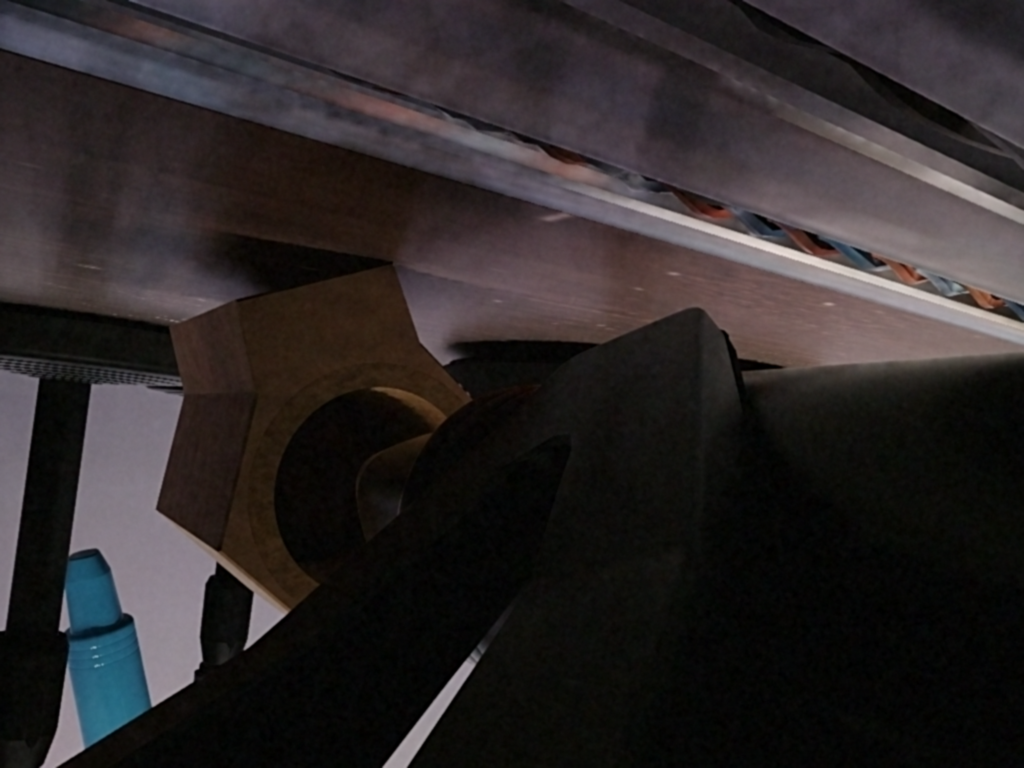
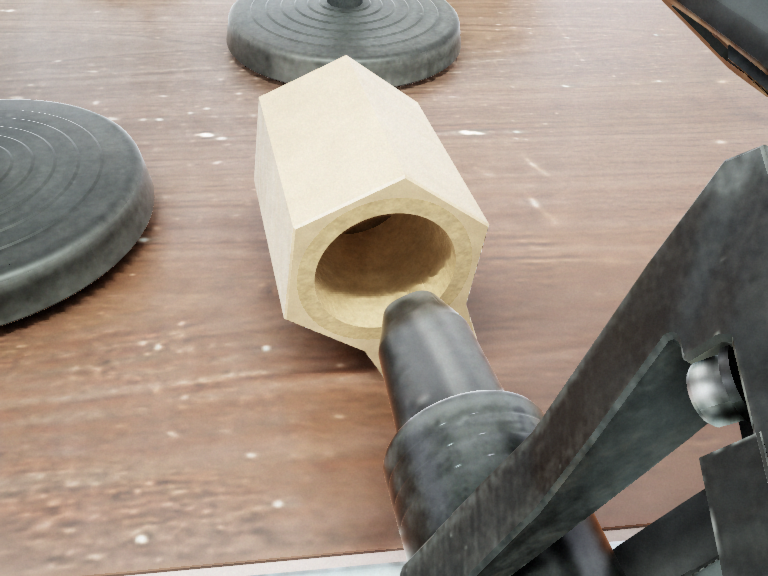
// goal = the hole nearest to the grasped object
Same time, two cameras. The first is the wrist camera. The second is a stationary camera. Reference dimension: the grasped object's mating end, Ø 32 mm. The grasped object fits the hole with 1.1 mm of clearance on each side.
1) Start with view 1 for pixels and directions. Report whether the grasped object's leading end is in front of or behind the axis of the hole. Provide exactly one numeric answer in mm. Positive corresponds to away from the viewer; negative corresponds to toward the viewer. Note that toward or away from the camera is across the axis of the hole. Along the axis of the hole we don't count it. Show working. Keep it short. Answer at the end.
View 1: leading end at (401, 501), hole at (379, 492)
View 2: leading end at (415, 317), hole at (386, 273)
Let g be the gap along the axis, d the offset away from view 1's camera, and s the offset downward in view 1
s ≈ 0.5 mm
In view 1 it looks 3.5 mm out along the axis: 0.36 g + 0.93 d = 3.5
In view 2 it looks 11.3 mm out along the axis: 0.67 g - 0.35 d - 0.66 s = 11.3
Solving: g = 16.1 mm, d = -2.5 mm
Answer: -2.5
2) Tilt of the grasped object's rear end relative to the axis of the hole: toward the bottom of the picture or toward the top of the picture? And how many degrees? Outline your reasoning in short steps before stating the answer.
Leading end at (401, 501)
50 mm back along its center line: (593, 541)
If it were straight, that would be at (589, 548)
The difference has a component of 7.9 px toward the top of the picture
At about 10.07 px/mm, that's 7.9 / 10.07 = 0.8 mm
Its rear end leans asin(0.8 / 50) = 1° that way, so its leading end points toward the bottom of the picture
Answer: 1° up
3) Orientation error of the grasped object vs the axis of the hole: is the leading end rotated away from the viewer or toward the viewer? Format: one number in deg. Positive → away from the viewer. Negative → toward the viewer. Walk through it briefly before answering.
Leading end at (401, 501)
50 mm back along its center line: (593, 541)
If it were straight, that would be at (589, 548)
The difference has a component of 1.9 px away from the viewer
At about 8.28 px/mm, that's 1.9 / 8.28 = 0.2 mm
Its rear end leans asin(0.2 / 50) = 0° that way
Answer: 0
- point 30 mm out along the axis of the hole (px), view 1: (458, 511)
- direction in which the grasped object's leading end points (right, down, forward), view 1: [-0.49, 0.03, 0.87]
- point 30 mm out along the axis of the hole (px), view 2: (421, 363)
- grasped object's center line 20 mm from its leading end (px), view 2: (441, 384)
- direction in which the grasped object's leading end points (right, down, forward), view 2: [-0.23, -0.65, 0.73]
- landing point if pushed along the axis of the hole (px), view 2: (396, 272)
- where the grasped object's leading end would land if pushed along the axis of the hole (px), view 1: (364, 492)
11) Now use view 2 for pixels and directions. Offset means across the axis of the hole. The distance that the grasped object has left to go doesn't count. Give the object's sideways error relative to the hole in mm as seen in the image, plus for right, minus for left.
+2.5 mm
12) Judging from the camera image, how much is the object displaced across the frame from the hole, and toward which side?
2.5 mm toward the right
